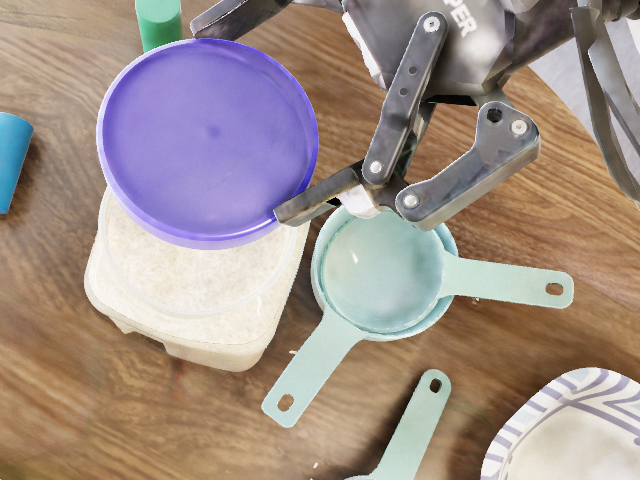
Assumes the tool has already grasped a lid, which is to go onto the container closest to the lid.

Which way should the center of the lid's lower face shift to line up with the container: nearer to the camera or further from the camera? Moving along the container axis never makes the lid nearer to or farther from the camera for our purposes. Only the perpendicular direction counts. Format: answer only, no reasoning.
Nearer
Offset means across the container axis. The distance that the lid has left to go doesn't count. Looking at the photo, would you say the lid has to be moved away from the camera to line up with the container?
No
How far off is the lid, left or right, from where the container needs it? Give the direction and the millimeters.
6.8 mm right
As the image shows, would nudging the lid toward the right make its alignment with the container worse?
Yes
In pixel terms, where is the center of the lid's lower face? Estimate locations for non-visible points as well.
[209, 147]
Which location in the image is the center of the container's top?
[200, 218]
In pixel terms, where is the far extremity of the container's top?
[192, 127]
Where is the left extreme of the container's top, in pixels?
[98, 225]
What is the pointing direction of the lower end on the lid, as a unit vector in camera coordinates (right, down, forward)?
[-0.15, 0.27, 0.95]
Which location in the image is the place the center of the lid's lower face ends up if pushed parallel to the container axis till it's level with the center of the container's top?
[210, 160]
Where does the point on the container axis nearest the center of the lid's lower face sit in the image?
[198, 207]
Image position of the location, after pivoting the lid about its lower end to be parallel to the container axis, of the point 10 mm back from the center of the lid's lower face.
[209, 138]
